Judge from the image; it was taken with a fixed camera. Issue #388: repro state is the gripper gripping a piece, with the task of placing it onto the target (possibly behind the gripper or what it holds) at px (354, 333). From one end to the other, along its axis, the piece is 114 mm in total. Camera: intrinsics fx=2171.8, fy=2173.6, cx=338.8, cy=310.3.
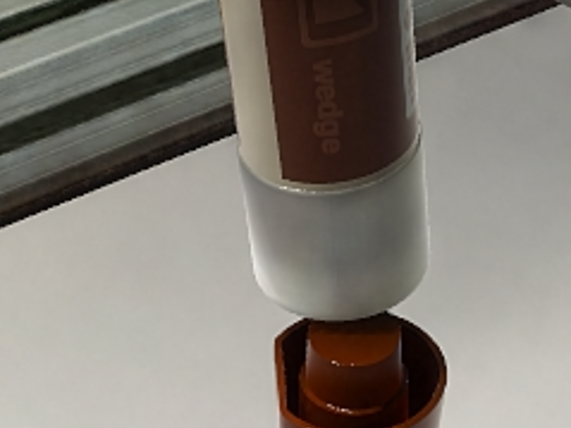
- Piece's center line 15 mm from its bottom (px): (330, 145)
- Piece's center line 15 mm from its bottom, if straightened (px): (342, 145)
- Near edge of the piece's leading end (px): (341, 322)
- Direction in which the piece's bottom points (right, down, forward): [0.08, 0.73, 0.68]
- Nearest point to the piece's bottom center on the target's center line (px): (354, 323)

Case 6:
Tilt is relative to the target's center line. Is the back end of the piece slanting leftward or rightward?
It slants leftward.

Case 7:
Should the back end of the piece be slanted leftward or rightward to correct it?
It should be slanted rightward.
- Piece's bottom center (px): (342, 261)

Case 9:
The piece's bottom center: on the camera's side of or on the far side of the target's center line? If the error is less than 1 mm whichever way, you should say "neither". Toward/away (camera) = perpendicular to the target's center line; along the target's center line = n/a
Far side

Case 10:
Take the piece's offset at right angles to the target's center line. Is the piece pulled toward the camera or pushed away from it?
pushed
